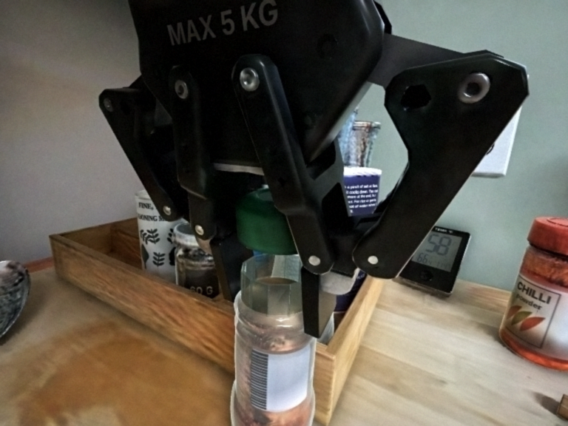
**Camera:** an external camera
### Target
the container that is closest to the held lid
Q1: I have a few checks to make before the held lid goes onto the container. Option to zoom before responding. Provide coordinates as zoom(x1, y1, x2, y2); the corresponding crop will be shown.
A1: zoom(210, 180, 340, 310)
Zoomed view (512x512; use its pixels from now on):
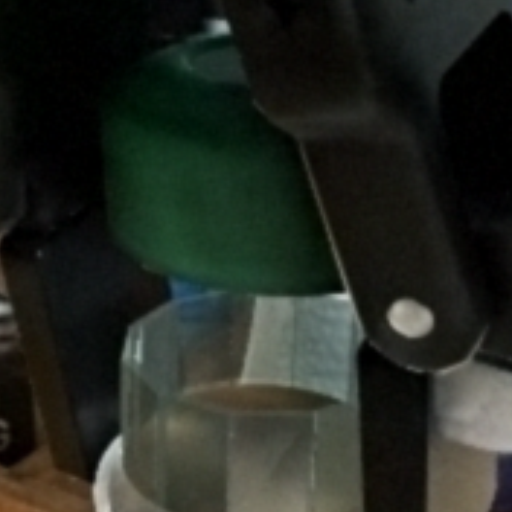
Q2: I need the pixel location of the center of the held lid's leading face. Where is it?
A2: (279, 217)
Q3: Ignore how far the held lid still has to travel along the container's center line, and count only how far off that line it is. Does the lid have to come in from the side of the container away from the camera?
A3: Yes
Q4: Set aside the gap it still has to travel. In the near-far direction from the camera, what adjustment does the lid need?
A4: Move it nearer the camera.
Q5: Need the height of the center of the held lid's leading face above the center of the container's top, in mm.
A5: 14.9 mm
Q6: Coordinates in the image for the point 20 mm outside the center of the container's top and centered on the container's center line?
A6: (275, 182)
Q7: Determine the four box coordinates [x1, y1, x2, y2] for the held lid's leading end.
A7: [107, 158, 449, 298]
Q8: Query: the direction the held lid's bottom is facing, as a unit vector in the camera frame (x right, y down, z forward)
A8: [-0.03, 0.94, 0.33]
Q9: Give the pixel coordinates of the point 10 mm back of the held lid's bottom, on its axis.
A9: (282, 137)
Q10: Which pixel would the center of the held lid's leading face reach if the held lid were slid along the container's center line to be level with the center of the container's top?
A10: (275, 334)
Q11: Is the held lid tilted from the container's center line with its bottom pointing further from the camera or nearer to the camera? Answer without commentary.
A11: further
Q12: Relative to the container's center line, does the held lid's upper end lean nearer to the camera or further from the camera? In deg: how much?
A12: nearer, 5 degrees
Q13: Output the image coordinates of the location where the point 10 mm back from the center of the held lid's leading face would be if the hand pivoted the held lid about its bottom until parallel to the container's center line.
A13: (282, 135)
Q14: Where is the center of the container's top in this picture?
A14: (268, 343)
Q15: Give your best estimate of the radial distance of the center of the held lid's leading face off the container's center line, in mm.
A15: 2.7 mm
